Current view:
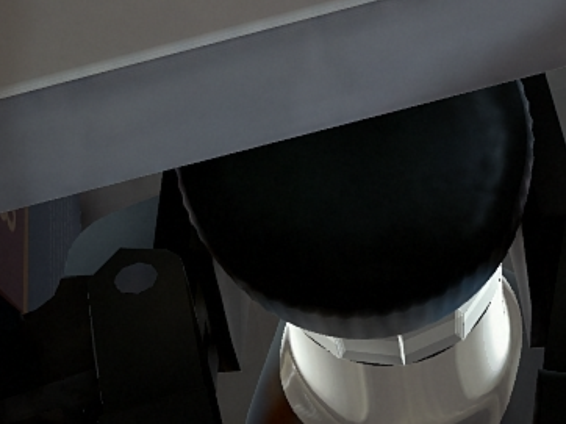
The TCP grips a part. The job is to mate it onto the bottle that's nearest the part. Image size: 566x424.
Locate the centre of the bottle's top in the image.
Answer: (379, 219)

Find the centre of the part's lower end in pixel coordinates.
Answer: (358, 171)

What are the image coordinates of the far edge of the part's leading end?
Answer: (335, 22)

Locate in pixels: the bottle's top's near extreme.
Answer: (398, 341)

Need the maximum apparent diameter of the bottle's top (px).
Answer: 249 px

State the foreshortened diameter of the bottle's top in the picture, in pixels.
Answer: 230 px

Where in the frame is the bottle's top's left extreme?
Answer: (257, 236)

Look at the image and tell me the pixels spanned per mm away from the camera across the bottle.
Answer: 6.6

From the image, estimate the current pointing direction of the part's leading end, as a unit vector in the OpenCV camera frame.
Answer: [0.15, 0.39, 0.91]

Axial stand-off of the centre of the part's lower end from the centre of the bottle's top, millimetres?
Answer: 23.0 mm

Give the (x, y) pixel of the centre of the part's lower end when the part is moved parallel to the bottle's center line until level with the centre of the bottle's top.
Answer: (369, 239)

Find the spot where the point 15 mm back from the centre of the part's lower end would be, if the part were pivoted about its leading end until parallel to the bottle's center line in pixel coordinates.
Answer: (349, 116)

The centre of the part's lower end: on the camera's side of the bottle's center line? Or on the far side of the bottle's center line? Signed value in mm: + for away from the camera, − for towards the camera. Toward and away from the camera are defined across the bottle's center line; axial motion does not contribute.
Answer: -2.8

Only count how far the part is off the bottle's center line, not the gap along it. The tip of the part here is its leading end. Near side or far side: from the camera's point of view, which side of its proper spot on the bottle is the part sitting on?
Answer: Near side

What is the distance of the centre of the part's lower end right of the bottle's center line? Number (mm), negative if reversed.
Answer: -1.9

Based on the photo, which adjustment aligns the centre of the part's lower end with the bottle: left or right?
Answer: right

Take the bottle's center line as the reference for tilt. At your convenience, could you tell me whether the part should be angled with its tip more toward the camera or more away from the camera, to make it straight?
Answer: Toward

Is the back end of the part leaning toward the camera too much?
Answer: Yes
